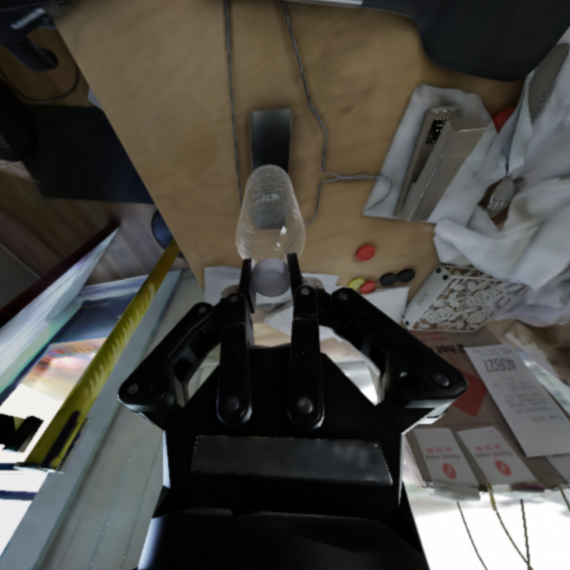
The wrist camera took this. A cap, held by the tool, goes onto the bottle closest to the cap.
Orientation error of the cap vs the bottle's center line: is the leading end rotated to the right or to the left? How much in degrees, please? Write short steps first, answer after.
Leading end at [271, 273]
10 mm back along its center line: [271, 282]
If it were straight, that would be at [271, 282]
The difference has a component of 0.0 px to the left
At about 1.43 px/mm, that's 0.0 / 1.43 = 0.0 mm
Its back end leans asin(0.0 / 10) = 0° that way
Final answer: 0°
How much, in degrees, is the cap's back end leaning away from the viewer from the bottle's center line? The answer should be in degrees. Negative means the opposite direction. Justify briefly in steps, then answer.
Leading end at [271, 273]
10 mm back along its center line: [271, 282]
If it were straight, that would be at [271, 282]
The difference has a component of 0.2 px away from the viewer
At about 1.07 px/mm, that's 0.2 / 1.07 = 0.2 mm
Its back end leans asin(0.2 / 10) = 1° that way, so its leading end points toward the viewer
Final answer: +1
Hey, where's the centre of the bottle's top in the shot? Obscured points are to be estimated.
[270, 263]
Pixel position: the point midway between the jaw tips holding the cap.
[270, 265]
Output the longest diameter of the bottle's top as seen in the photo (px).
36 px
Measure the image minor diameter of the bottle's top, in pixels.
29 px
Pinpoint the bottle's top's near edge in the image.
[270, 248]
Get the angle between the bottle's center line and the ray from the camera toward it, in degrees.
37°
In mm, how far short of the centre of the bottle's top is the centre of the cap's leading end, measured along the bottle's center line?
10.1 mm
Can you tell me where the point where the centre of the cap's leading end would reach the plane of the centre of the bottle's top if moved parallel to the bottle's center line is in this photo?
[270, 265]
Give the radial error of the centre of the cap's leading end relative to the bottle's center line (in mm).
1.5 mm
